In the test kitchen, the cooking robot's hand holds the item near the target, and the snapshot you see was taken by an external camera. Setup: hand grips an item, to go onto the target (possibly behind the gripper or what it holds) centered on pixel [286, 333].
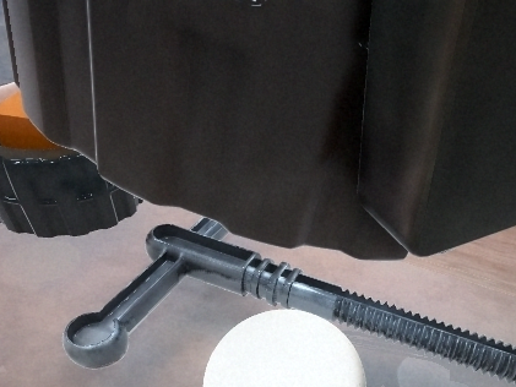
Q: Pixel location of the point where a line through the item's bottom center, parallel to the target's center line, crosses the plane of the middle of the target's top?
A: [281, 314]

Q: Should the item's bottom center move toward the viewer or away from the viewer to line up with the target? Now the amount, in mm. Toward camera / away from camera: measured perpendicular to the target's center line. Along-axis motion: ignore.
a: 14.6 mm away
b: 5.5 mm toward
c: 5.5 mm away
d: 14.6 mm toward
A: b

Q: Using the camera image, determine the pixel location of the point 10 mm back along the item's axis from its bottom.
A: [295, 63]

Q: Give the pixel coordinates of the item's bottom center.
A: [278, 142]

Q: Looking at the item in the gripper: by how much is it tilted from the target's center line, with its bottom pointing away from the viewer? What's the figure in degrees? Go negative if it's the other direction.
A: -3

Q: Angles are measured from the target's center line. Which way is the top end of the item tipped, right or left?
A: It's tipped right.

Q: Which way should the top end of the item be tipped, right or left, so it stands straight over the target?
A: It should be tipped left.

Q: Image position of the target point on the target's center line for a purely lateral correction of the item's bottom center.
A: [285, 158]

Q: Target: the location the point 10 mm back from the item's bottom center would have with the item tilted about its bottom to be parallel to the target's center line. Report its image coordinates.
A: [277, 60]

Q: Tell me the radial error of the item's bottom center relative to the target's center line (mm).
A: 5.6 mm
